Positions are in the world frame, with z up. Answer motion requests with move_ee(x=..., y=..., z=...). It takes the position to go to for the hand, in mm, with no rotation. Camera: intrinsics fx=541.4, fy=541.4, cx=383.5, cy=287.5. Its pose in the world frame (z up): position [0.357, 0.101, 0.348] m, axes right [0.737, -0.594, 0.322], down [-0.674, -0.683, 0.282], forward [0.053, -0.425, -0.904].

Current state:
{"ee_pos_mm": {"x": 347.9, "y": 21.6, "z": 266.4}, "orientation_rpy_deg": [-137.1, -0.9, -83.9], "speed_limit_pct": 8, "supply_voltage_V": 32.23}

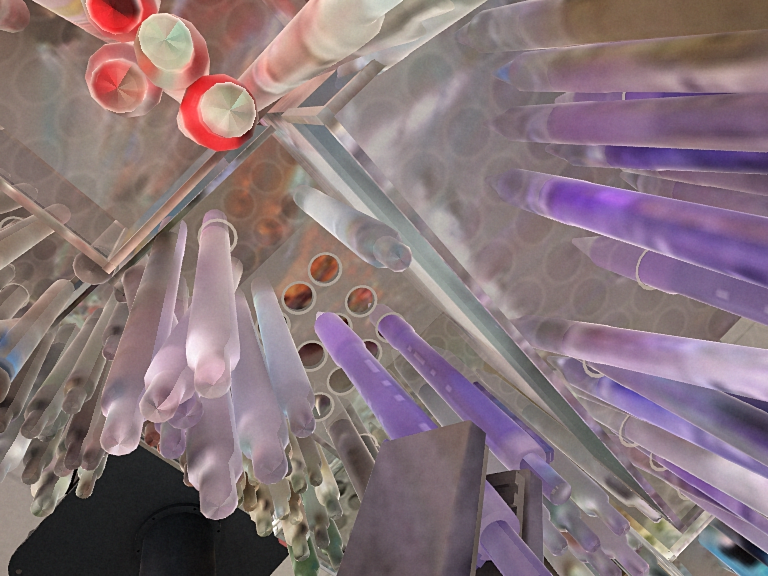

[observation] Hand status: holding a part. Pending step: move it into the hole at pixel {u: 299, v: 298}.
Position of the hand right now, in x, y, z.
{"x": 347.9, "y": 21.6, "z": 266.4}

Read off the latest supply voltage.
32.23 V

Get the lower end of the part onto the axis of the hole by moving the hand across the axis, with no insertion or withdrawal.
move_ee(x=346.6, y=31.2, z=266.4)
